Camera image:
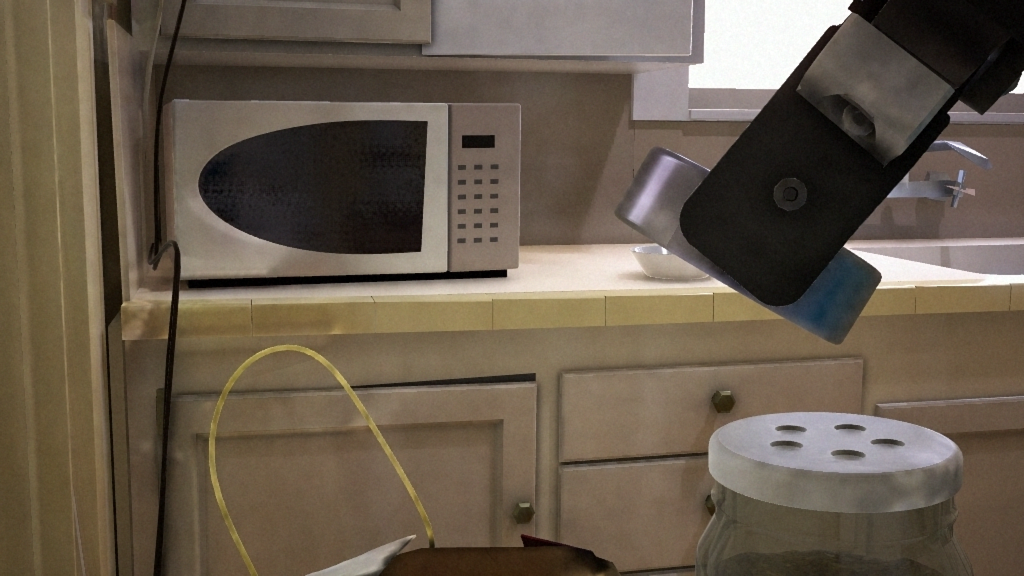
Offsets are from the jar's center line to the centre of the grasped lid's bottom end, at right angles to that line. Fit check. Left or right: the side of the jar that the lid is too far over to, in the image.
Left
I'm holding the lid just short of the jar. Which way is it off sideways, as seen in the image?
Left.
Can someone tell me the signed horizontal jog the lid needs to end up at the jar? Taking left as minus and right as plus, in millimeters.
+17.8 mm
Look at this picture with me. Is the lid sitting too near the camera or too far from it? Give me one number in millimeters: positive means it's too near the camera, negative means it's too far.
-15.2 mm
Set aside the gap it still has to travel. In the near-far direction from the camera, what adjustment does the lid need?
Move it nearer the camera.
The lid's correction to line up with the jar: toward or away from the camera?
Toward
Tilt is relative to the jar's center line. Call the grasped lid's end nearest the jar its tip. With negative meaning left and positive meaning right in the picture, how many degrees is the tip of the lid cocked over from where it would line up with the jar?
-30°
